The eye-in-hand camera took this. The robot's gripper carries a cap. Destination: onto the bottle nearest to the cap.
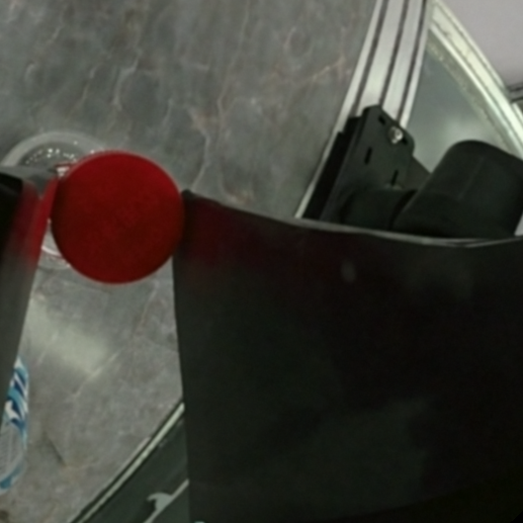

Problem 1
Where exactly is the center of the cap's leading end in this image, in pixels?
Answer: (112, 212)
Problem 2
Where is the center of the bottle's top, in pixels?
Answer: (73, 219)
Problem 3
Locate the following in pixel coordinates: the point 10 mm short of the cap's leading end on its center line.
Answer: (119, 220)
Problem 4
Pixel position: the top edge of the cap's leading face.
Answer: (113, 150)
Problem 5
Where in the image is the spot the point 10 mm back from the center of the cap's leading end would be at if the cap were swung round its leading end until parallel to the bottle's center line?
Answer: (121, 218)
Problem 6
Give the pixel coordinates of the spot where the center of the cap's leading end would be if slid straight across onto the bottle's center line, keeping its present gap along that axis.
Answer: (76, 224)
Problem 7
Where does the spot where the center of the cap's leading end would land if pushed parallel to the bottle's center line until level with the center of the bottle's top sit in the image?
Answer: (107, 209)
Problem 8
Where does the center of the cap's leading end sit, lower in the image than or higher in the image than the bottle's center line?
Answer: Higher
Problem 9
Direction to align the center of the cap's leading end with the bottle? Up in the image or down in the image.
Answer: Down
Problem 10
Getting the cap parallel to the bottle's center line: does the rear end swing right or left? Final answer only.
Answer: Right
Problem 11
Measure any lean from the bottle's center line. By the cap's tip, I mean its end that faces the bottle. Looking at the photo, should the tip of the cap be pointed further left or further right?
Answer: It should be pointed further left.
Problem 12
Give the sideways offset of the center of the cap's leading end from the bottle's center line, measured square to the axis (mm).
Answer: 9 mm
